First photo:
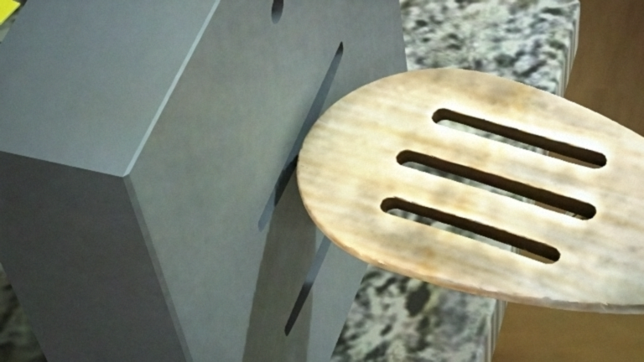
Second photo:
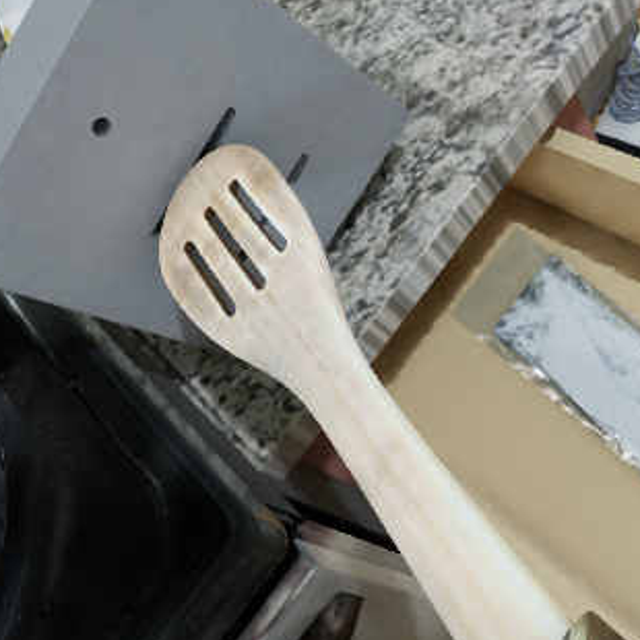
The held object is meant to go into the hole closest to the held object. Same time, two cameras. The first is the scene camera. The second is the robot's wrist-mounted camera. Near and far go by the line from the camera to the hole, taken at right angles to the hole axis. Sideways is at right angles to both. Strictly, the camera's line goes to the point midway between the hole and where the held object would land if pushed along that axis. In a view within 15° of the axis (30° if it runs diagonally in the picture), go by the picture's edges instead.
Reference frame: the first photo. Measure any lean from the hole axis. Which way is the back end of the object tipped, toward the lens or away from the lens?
Toward the lens
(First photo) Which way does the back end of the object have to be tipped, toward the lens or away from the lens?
Away from the lens
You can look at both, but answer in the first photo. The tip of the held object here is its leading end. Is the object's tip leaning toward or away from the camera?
It's leaning away from the camera.
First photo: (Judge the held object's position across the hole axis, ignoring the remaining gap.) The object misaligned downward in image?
No
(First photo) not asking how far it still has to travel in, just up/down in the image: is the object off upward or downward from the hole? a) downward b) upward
b
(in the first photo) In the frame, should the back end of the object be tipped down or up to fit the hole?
up
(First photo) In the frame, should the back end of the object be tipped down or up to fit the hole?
up
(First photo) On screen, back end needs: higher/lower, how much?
Higher, 4°
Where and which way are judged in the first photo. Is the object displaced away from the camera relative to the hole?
No
